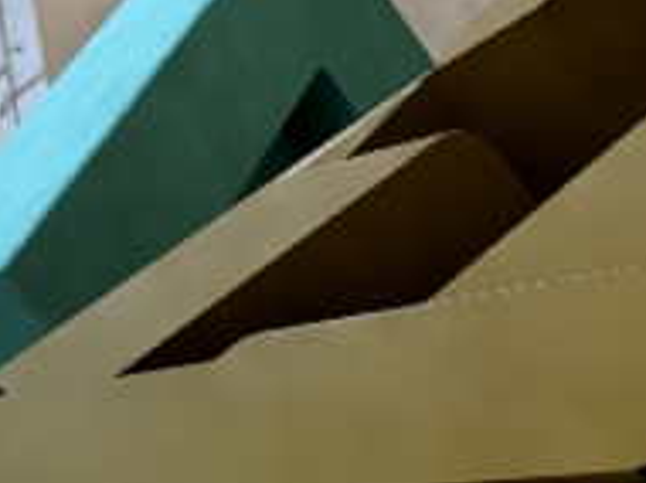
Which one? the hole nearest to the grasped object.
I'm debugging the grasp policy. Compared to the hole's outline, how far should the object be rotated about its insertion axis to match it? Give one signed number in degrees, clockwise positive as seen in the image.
-13°
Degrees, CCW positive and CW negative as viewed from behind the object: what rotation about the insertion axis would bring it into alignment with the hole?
13°
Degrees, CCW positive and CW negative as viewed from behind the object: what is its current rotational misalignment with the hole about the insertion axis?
-13°
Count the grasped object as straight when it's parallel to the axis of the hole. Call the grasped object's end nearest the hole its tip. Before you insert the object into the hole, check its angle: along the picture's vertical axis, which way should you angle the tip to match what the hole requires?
Down
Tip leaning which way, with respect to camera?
Away from the camera.
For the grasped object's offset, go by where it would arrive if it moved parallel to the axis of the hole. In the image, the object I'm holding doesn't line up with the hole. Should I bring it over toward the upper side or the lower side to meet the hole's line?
upper
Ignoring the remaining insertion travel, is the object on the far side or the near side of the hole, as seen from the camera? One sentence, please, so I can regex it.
It is on the near side.
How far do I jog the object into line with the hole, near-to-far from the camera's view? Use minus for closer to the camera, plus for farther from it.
+11 mm
